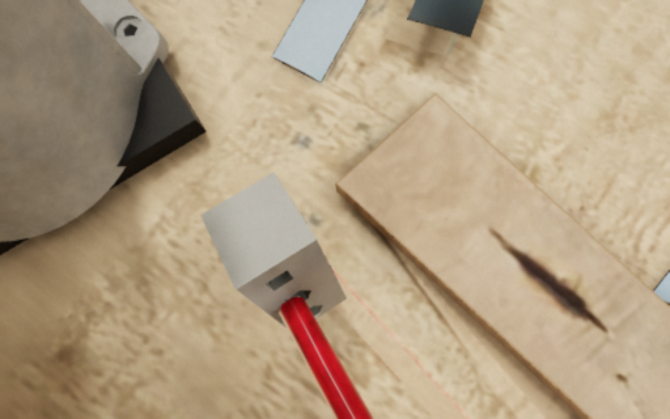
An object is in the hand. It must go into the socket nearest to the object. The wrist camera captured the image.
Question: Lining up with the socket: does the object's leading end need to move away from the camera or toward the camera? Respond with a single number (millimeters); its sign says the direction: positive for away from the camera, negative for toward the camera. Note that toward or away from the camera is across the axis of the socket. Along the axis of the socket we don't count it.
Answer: 1.6

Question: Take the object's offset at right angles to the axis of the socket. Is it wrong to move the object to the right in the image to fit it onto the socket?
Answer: No

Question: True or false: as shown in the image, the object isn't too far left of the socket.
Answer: False
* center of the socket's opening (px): [296, 299]
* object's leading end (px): [289, 302]
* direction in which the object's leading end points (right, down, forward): [-0.51, -0.71, 0.48]
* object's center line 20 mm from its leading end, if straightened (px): [317, 354]
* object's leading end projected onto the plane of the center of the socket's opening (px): [289, 302]
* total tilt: 1°
